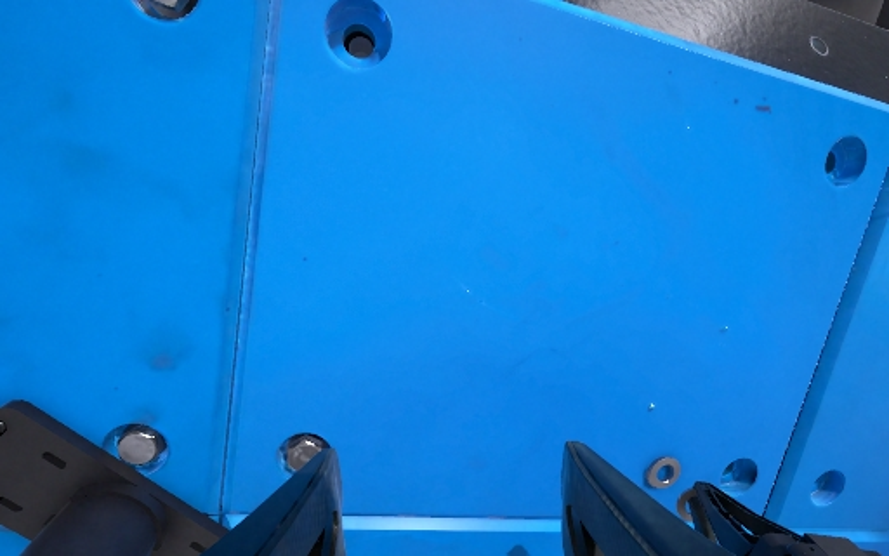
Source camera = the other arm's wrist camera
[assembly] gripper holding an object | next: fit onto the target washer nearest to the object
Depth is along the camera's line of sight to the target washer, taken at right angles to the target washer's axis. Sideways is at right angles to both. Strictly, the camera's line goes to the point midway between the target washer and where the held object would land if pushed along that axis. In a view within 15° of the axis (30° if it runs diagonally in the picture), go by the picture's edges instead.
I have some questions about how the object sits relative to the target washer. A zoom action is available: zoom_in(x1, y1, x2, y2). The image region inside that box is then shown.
zoom_in(560, 376, 740, 556)
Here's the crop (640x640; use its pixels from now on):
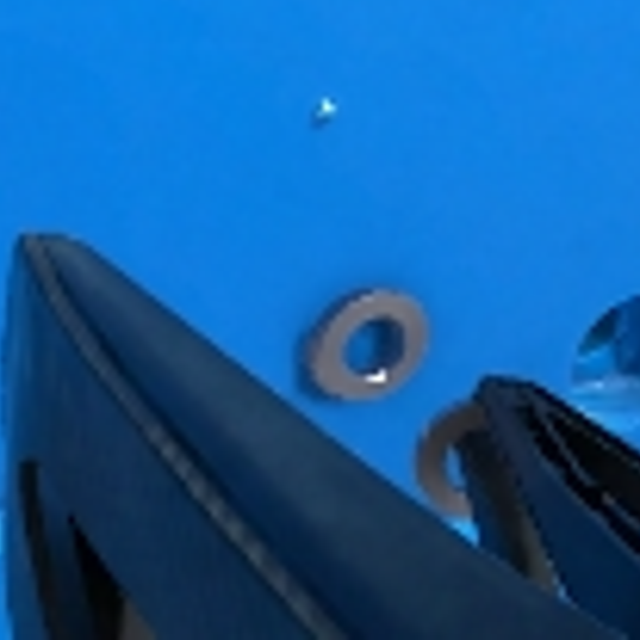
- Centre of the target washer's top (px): (375, 348)
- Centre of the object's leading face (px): (478, 455)
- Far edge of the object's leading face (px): (521, 496)
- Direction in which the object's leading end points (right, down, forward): [-0.02, -0.15, 0.99]
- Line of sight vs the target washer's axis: 51.2°
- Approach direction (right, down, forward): [-0.19, -0.21, 0.96]
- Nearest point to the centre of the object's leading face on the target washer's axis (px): (480, 447)
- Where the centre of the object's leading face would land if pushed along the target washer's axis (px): (373, 355)
